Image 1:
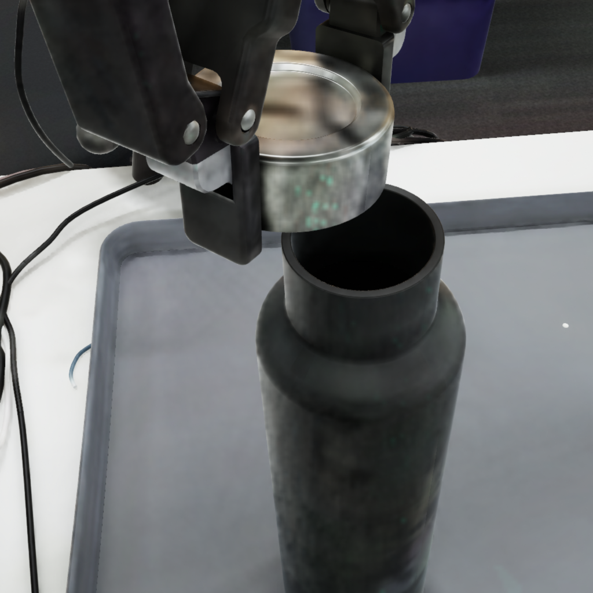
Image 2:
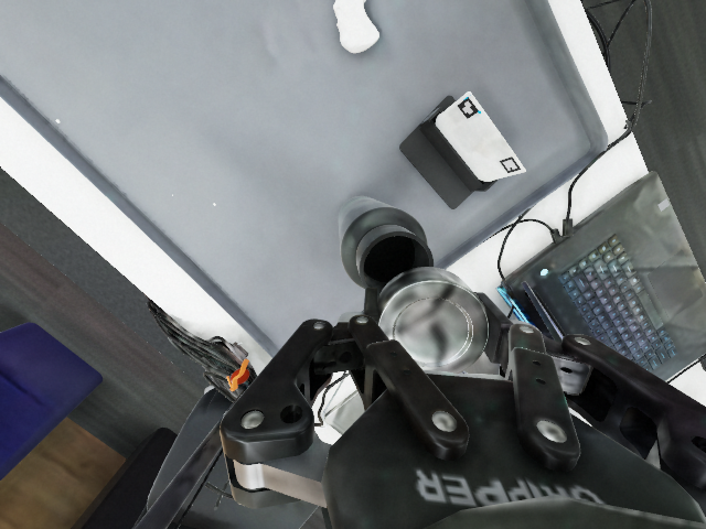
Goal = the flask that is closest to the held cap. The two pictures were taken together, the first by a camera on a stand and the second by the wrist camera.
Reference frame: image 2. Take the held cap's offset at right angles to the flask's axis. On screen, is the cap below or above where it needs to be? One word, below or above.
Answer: below
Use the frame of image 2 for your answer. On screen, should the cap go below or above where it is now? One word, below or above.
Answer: above
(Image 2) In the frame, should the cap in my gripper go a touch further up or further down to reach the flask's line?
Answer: up
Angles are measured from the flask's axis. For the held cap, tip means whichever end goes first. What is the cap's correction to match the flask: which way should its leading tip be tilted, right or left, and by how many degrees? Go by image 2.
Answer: Left, 8 degrees
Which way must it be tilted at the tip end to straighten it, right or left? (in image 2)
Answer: left
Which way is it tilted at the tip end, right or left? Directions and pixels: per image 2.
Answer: right
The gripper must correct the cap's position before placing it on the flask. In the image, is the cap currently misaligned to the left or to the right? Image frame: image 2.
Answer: To the right
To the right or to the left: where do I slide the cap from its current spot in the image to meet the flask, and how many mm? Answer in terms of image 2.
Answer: To the left, 11.3 mm
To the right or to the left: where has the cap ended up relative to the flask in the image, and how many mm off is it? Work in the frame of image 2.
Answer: To the right, 11.3 mm
